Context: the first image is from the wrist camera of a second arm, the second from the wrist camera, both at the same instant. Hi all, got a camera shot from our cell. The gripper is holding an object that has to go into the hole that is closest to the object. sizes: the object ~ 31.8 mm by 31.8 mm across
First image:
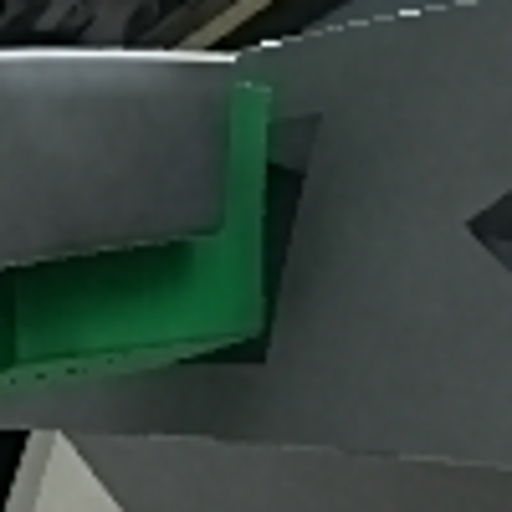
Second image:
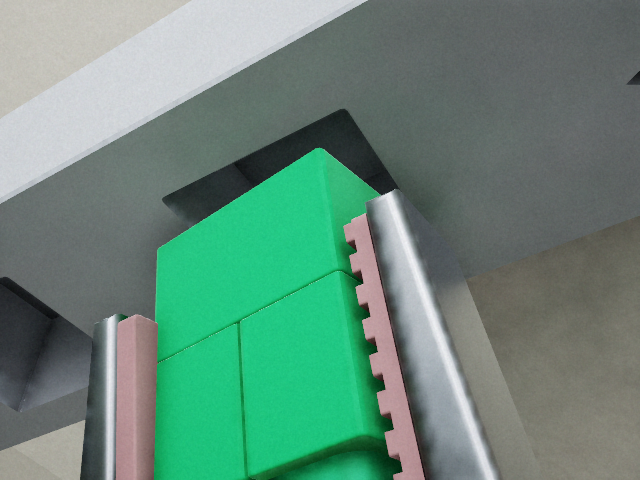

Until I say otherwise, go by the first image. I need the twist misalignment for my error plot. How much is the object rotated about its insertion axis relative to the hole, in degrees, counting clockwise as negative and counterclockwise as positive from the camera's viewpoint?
8.3°

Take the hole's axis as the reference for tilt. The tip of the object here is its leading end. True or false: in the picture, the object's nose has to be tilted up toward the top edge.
False

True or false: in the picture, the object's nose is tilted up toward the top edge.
True
